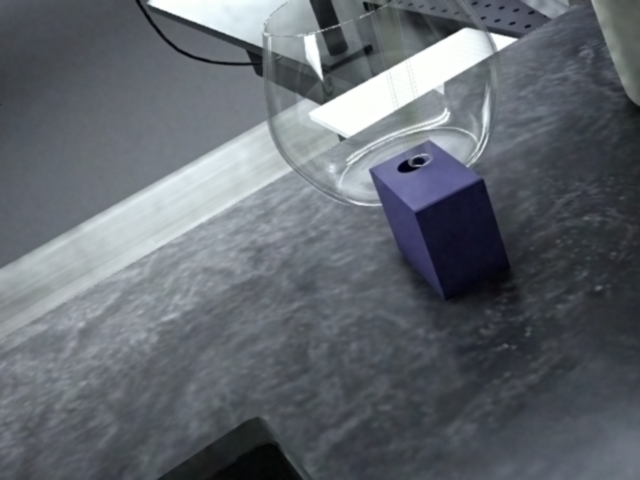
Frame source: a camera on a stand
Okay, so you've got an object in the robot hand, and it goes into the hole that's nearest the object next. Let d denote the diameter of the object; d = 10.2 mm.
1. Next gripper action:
Swing the object's top 4 degrees left and 3 degrees away from the camera, pivoting on its leading end. Shift the object 4 mm left and 2 mm away from the camera. Then slide it straight in.

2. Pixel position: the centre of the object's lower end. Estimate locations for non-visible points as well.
(420, 160)

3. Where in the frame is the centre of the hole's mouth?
(411, 165)

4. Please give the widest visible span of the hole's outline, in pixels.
29 px

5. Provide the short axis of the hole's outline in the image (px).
13 px

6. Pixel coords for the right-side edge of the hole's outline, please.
(424, 160)

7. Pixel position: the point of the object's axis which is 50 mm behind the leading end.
(393, 49)

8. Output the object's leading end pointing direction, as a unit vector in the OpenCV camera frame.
[0.27, 0.81, 0.53]

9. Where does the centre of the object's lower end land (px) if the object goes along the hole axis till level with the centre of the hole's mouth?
(421, 163)

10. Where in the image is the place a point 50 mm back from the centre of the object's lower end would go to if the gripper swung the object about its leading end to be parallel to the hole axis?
(383, 51)
